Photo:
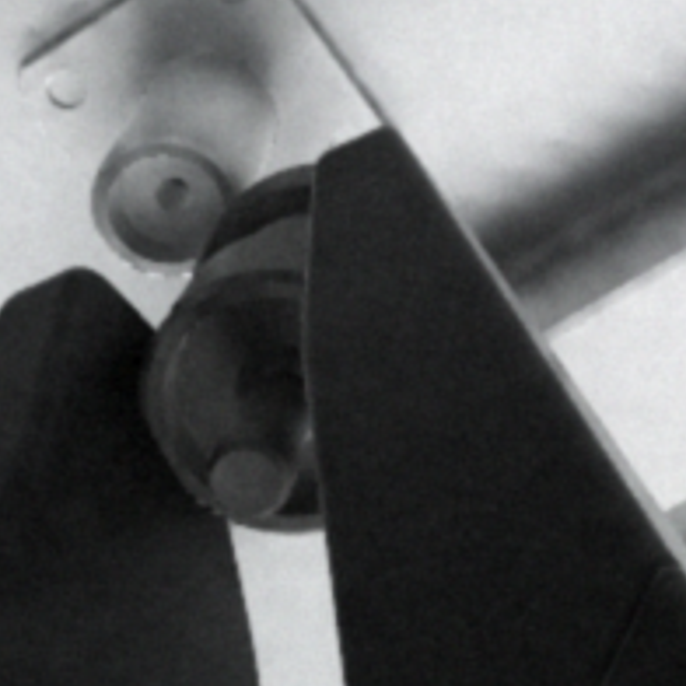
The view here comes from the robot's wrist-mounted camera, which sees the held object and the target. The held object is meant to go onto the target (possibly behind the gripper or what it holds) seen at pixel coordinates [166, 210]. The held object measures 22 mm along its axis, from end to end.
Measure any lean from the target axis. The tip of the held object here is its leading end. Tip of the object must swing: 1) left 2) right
1
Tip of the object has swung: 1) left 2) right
2
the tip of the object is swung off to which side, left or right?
right
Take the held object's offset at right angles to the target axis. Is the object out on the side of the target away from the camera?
Yes
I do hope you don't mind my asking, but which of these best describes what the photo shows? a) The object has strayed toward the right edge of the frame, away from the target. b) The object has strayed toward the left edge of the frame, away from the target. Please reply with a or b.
a
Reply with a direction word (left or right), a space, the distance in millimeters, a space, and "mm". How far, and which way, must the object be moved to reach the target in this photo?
left 9.9 mm
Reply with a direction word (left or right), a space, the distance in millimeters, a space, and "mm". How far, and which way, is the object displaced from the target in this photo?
right 9.9 mm
